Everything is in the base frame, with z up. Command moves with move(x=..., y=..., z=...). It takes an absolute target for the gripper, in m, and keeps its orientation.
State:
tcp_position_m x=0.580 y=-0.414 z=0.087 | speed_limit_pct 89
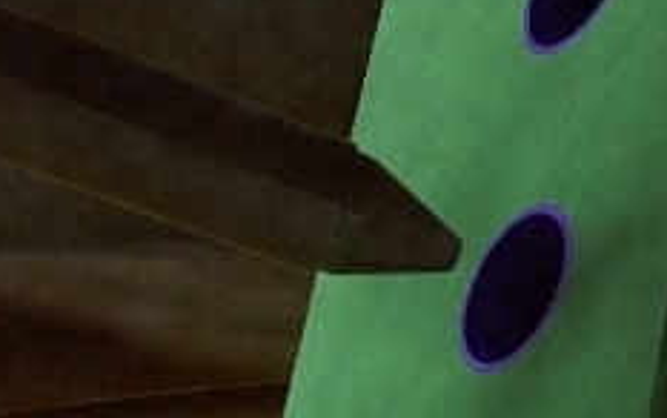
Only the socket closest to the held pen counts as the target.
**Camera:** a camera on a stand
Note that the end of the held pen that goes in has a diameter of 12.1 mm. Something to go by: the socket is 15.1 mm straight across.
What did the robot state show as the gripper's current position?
x=0.580 y=-0.414 z=0.087
